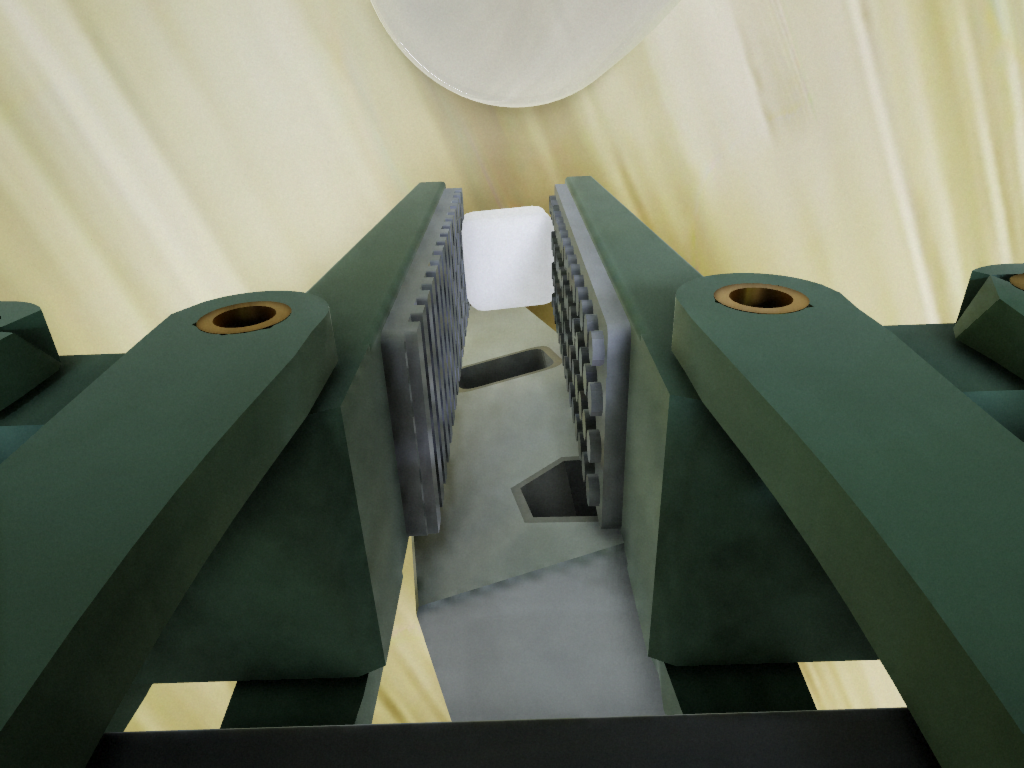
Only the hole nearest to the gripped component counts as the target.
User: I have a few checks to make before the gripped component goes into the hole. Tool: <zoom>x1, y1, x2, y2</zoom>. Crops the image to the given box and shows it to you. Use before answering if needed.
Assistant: <zoom>400, 170, 650, 420</zoom>
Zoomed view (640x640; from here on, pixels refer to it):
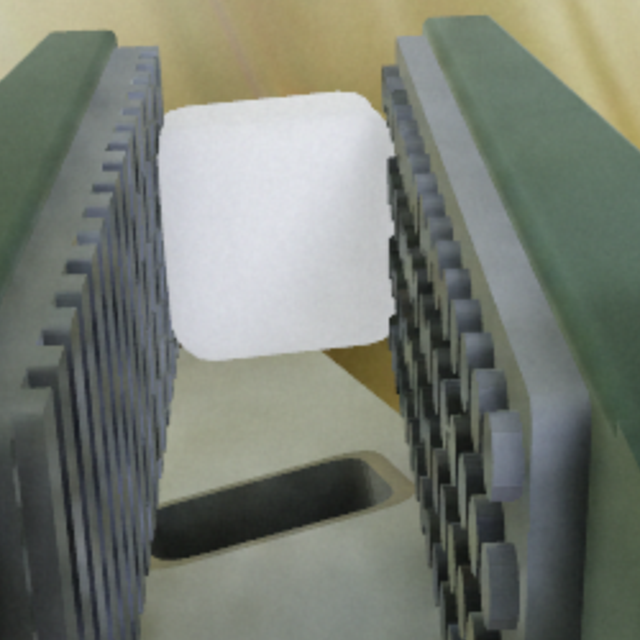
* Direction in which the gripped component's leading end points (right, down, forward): [0.08, 0.91, 0.41]

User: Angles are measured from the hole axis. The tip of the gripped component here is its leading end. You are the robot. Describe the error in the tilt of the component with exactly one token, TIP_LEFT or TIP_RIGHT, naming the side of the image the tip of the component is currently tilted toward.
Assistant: TIP_LEFT
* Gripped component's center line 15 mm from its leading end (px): (268, 125)

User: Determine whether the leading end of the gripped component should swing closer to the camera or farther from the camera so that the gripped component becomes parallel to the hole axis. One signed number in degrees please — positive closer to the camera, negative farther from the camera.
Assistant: 6

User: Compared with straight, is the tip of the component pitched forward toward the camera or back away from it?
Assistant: The tip is pitched back away from the camera.

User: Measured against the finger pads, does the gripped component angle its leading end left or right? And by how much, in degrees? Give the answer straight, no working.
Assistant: Right, 3°
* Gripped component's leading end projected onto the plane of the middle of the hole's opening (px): (324, 499)
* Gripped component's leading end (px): (285, 336)
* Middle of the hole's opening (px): (262, 506)

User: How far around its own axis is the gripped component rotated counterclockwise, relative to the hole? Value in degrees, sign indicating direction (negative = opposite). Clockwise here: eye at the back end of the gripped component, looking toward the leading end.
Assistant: -5

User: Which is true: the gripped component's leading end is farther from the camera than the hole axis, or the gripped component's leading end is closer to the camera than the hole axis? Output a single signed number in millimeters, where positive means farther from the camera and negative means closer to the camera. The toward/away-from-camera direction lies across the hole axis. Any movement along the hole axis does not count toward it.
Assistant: -2.0

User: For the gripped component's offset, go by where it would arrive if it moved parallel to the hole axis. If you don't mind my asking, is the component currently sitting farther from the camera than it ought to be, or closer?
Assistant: closer

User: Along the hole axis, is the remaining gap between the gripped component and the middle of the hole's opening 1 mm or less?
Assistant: No
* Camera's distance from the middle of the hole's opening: 12.7 cm

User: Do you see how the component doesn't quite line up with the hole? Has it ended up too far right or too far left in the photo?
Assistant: It's ended up too far right.

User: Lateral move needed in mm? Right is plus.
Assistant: -4.6 mm

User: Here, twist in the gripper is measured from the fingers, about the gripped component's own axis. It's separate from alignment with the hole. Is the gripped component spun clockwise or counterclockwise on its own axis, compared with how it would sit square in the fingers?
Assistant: Counterclockwise
